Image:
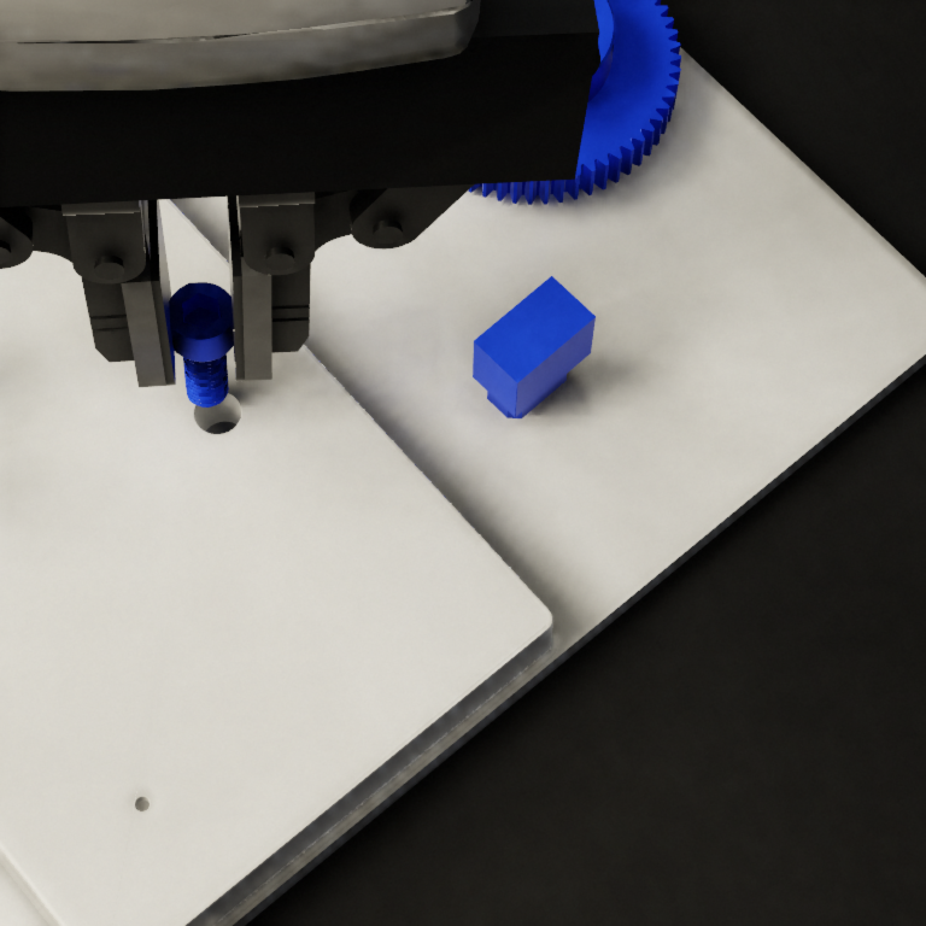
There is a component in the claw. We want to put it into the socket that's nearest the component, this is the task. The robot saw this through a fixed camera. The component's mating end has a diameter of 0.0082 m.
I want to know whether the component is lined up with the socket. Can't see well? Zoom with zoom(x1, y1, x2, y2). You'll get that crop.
zoom(110, 290, 280, 460)
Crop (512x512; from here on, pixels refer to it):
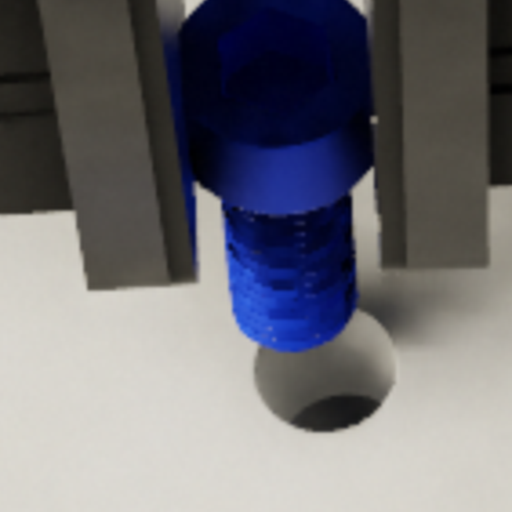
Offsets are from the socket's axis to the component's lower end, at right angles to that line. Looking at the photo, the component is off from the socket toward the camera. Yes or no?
No
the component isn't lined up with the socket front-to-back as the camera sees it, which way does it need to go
forward, toward the camera
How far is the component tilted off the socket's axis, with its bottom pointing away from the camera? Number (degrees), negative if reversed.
-4
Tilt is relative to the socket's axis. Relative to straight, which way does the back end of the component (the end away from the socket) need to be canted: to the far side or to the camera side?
Camera side
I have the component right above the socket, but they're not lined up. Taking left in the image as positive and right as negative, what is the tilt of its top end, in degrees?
-4°
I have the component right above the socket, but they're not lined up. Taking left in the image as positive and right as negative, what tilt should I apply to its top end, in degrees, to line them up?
4°
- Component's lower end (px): (294, 298)
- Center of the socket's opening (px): (325, 367)
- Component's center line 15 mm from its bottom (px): (284, 175)
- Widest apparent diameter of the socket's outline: 140 px
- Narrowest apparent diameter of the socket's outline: 123 px
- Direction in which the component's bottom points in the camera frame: [-0.06, 0.48, 0.87]
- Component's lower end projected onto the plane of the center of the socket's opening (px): (299, 319)
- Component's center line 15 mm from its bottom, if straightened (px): (270, 193)
